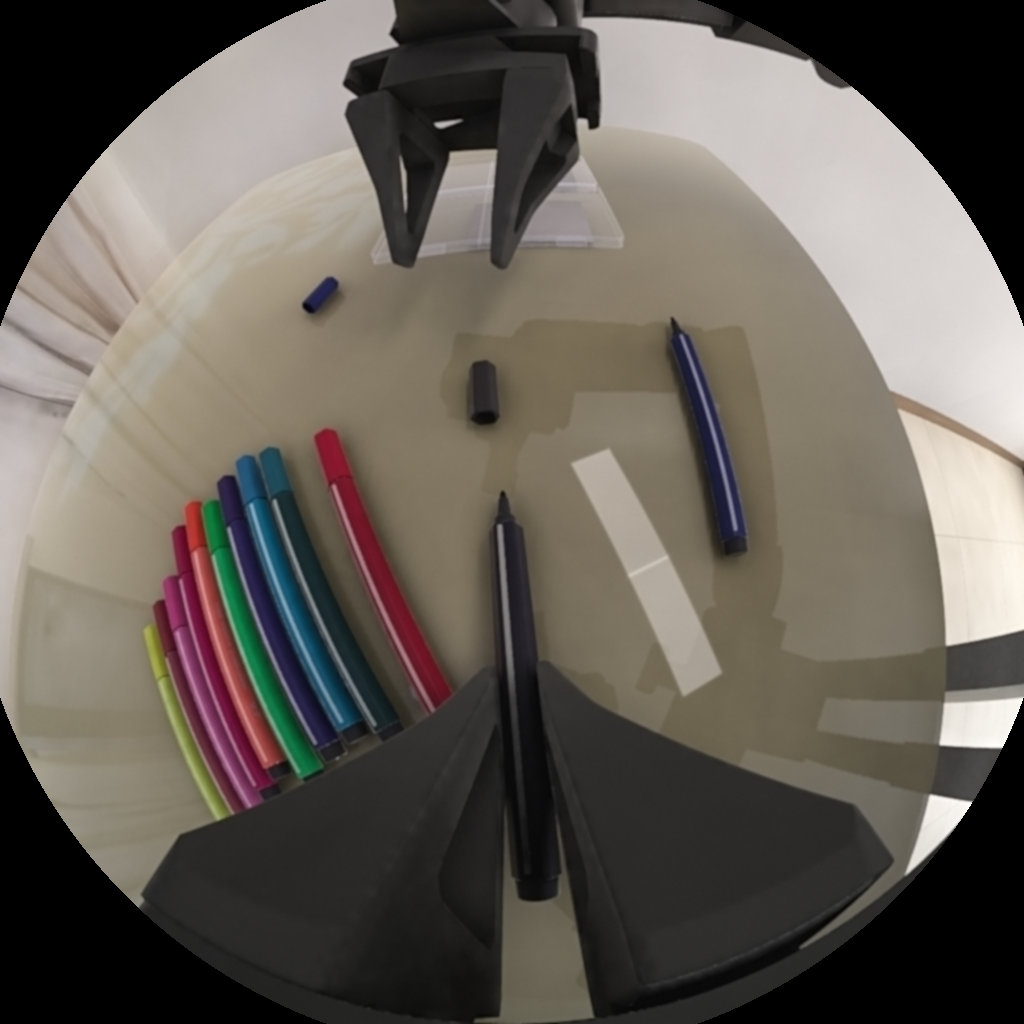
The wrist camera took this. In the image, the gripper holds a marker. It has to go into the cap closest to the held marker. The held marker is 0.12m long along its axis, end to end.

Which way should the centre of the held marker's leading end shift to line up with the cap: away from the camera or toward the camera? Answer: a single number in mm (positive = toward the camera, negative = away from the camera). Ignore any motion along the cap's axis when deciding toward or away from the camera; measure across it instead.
-0.5
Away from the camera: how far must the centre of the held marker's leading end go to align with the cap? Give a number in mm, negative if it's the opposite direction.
+0.5
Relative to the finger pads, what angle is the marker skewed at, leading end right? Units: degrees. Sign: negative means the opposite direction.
0
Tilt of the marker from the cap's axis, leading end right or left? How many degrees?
0°
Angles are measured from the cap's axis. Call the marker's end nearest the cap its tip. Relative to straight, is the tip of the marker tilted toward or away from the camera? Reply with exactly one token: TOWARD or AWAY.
AWAY
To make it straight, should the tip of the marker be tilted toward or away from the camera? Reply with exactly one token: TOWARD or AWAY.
TOWARD
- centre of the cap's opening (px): [485, 417]
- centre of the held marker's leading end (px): [502, 490]
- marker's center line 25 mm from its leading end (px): [507, 549]
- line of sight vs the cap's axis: 55°
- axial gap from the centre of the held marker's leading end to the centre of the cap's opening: 31.0 mm
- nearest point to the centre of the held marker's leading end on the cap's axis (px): [490, 491]
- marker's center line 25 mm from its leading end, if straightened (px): [508, 561]
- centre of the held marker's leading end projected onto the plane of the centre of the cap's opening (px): [496, 416]
